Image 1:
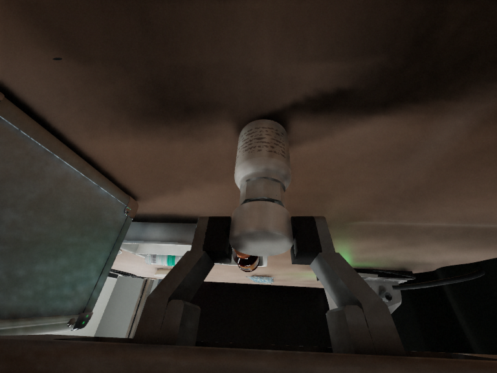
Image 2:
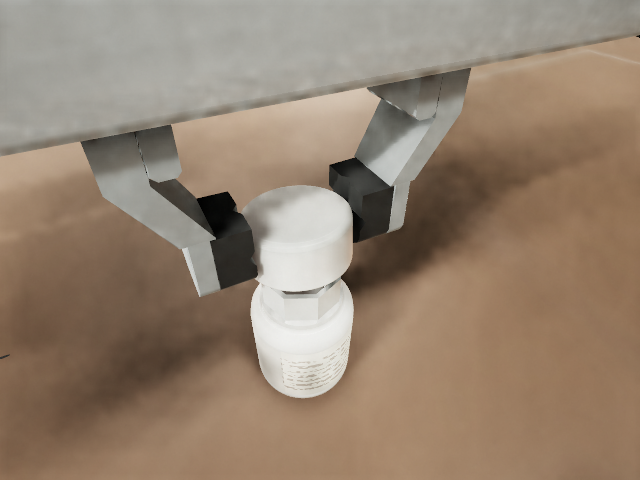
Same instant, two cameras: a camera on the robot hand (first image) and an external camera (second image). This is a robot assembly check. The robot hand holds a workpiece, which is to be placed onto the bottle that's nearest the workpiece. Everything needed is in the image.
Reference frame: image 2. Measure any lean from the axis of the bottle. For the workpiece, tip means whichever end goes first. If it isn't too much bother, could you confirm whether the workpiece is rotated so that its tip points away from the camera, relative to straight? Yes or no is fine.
No
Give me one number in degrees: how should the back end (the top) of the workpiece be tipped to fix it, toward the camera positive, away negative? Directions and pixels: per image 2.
+8°
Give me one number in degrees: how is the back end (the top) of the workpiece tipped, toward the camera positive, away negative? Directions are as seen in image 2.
-8°
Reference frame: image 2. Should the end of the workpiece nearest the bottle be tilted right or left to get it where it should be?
left
